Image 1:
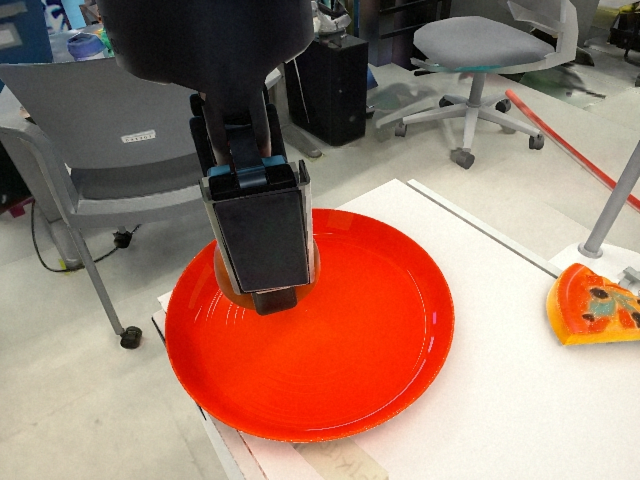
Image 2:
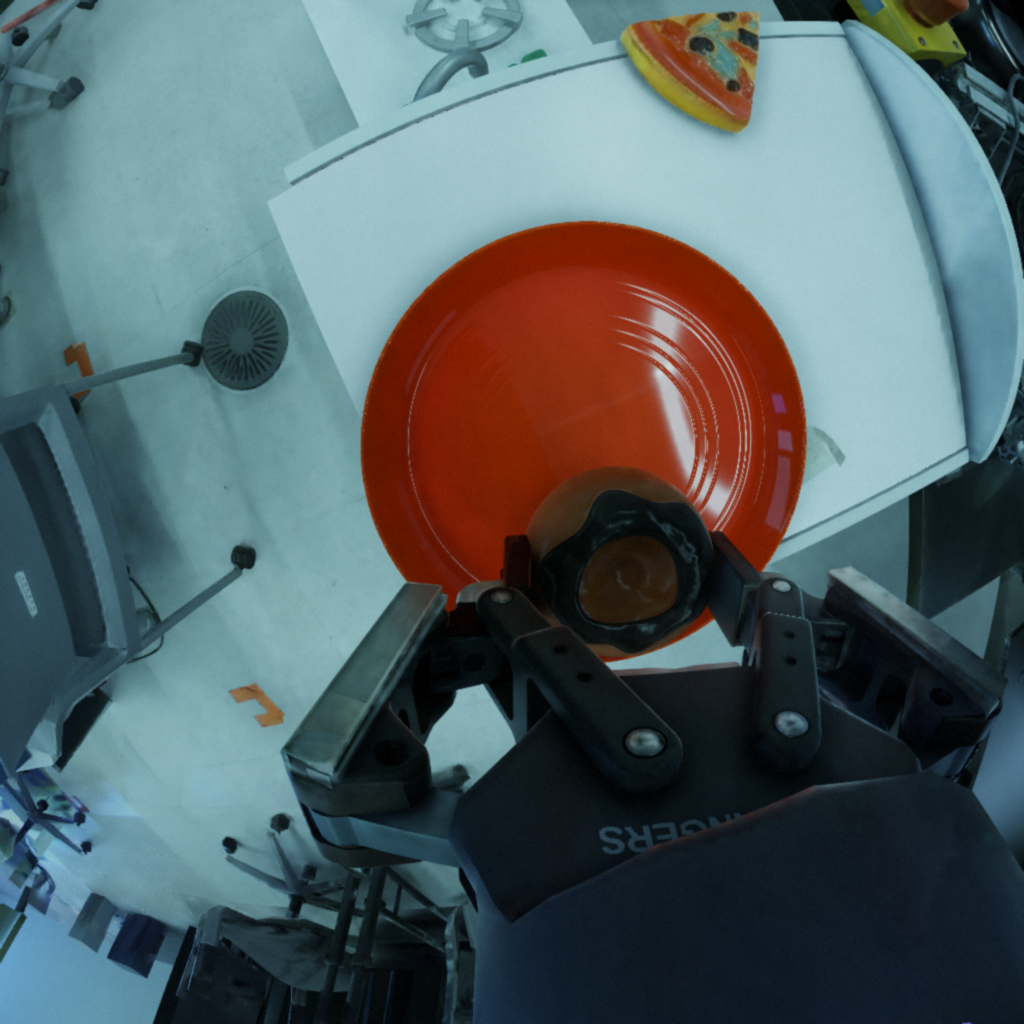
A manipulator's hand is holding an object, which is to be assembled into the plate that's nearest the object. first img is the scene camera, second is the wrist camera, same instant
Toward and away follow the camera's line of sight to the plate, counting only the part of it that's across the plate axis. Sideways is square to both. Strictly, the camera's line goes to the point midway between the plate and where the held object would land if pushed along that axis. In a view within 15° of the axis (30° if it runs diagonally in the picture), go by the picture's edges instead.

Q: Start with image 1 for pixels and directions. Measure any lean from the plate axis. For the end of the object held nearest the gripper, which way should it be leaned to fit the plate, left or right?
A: left
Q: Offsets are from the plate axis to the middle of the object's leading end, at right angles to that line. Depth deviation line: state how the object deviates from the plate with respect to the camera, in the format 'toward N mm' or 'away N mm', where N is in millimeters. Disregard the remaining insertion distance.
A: toward 2.1 mm
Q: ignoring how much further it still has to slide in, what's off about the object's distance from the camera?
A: it's too close
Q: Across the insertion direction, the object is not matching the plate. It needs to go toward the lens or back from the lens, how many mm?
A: Back from the lens, 2.1 mm.
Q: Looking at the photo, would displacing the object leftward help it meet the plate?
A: No
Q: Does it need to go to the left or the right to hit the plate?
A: right
